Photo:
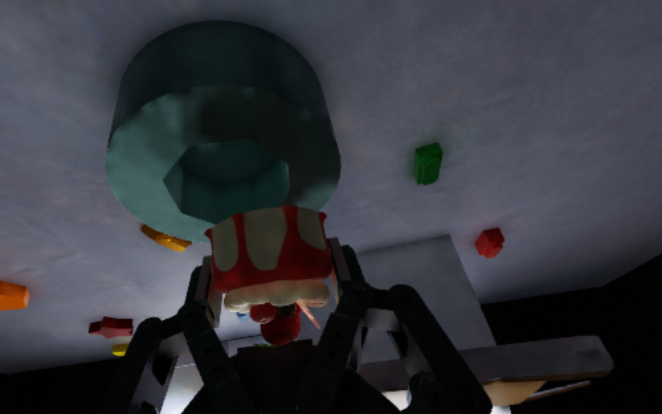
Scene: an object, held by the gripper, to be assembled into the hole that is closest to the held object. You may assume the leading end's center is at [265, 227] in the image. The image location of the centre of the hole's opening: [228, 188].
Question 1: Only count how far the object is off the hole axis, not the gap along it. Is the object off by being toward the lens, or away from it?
Away from the lens, 13 mm.
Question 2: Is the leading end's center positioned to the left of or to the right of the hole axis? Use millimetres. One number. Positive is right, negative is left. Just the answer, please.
+19
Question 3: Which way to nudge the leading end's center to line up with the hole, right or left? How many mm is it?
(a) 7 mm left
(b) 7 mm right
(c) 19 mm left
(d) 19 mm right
c
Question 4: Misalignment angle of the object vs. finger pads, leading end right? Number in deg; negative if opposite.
-1
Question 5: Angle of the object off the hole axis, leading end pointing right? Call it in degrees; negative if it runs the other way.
-3
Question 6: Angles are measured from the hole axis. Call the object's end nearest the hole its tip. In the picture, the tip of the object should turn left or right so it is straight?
right
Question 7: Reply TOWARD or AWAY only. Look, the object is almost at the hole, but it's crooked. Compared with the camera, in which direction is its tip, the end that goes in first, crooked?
TOWARD
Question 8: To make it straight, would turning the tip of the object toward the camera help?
No
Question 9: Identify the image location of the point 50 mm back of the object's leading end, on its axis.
[278, 316]
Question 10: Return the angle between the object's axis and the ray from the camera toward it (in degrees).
74 degrees
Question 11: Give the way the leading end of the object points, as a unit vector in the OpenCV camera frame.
[-0.14, -0.97, 0.22]
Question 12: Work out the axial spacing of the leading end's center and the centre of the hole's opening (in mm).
19 mm
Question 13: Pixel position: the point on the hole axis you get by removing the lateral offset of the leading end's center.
[230, 217]
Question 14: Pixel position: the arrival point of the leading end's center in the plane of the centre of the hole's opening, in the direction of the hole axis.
[262, 200]
